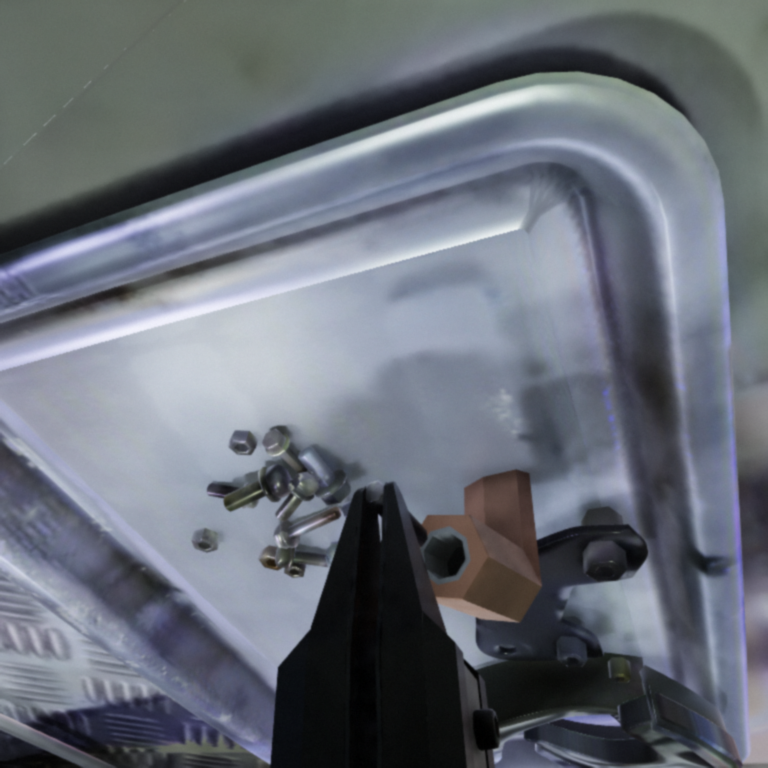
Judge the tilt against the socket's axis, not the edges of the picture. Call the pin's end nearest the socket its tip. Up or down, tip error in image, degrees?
Down 11°
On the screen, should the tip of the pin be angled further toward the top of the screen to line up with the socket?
Yes
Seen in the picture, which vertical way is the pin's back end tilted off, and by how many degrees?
Up, 11°
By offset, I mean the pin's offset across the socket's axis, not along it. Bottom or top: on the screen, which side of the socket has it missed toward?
top
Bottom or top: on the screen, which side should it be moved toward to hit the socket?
bottom
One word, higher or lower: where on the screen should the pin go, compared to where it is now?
lower
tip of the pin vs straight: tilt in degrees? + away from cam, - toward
-5°
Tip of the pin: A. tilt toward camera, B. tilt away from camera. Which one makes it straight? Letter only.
B
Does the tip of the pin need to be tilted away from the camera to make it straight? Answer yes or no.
yes
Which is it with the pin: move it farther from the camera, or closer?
Move it closer to the camera, 4.5 mm.
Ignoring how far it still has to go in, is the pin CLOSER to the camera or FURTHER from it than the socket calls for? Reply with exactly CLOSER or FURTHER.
FURTHER
